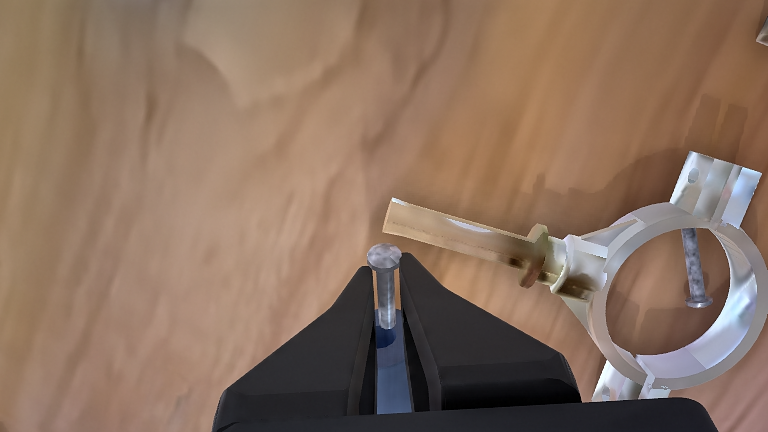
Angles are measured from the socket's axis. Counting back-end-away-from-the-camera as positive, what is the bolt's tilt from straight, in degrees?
-9 degrees
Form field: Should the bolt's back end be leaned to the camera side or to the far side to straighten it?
The back end should be leaned 9° to the far side.
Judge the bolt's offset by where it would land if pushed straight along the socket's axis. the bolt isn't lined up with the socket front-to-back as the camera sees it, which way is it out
forward, toward the camera
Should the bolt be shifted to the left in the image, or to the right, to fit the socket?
It should be shifted to the left.
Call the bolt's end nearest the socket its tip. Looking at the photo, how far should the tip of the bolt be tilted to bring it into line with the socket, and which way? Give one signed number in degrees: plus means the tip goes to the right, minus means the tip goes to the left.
6°
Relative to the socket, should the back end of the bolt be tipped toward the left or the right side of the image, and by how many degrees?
Toward the left side, 6 degrees
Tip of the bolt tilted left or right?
Left
